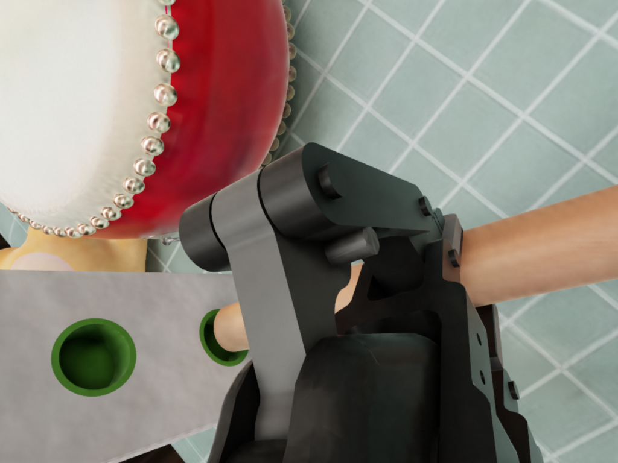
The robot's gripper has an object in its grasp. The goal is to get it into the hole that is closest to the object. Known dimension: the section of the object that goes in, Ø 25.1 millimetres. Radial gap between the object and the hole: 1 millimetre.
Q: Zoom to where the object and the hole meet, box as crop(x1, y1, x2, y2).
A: crop(140, 190, 350, 400)
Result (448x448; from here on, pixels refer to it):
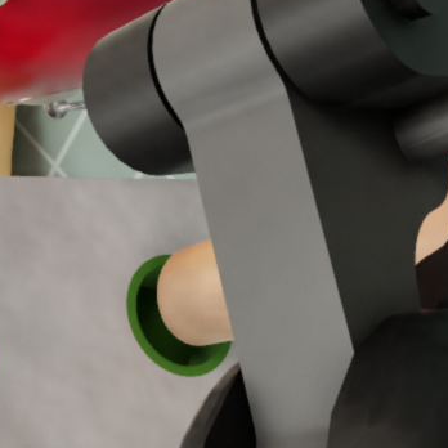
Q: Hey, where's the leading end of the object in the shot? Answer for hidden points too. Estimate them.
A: (189, 297)
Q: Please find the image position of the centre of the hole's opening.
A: (182, 313)
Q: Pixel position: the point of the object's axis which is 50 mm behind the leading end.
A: (343, 258)
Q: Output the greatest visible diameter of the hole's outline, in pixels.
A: 107 px
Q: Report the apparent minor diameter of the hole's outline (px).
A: 83 px
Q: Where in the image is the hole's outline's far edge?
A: (215, 291)
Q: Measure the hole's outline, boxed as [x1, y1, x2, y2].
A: [136, 263, 225, 365]
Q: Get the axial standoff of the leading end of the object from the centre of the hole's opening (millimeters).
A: 4.1 mm
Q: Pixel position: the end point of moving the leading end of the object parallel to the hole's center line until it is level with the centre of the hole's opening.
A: (180, 303)
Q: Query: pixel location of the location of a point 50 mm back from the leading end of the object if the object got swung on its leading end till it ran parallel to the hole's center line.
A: (320, 208)
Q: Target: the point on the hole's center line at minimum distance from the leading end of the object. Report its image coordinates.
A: (191, 307)
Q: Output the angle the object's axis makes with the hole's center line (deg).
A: 14 degrees
